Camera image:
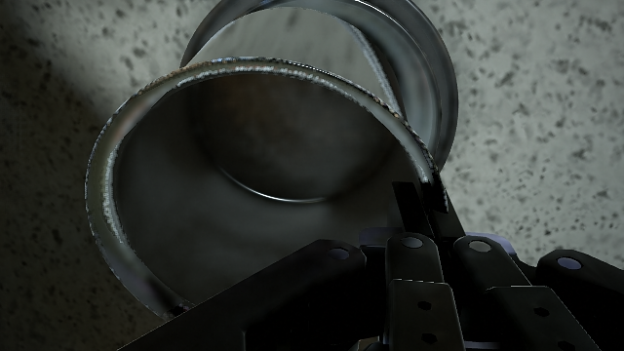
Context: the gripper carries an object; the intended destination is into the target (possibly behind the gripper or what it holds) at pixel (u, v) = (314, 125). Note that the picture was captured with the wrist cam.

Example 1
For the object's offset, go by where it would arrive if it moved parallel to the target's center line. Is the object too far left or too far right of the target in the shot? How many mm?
Left, 8.4 mm

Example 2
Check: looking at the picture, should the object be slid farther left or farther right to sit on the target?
Farther right

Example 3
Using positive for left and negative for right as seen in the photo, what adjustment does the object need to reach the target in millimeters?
-8.4 mm

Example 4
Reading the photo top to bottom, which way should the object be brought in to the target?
Toward the bottom

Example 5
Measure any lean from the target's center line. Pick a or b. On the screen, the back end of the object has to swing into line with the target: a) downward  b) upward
b

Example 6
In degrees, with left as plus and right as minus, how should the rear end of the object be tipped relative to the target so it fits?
-2.8°
